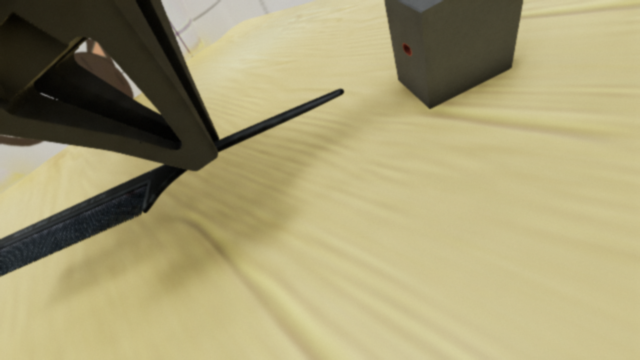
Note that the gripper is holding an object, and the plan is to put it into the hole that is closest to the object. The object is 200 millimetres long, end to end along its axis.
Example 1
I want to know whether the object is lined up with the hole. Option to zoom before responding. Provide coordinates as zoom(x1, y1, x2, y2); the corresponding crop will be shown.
zoom(250, 0, 470, 220)
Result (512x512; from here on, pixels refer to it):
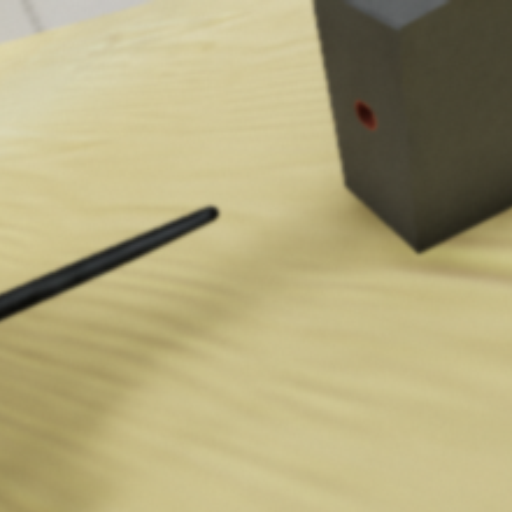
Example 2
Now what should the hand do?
Swing the object's tail end 4° toward the bottom of the picture, pivoting on its leading end. Move the object 3 mm toward the top of the picture and 3 mm to the far side. Then guide it straight in.
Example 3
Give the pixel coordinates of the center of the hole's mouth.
(365, 115)
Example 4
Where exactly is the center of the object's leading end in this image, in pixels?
(217, 210)
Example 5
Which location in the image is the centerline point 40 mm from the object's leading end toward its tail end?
(35, 290)
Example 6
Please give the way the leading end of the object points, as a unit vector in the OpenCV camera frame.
[0.92, -0.38, -0.08]
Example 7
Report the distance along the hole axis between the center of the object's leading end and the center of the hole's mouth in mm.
34 mm
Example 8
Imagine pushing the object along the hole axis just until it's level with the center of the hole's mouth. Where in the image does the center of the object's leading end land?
(377, 126)
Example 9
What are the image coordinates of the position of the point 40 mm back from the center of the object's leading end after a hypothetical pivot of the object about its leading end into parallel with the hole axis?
(41, 303)
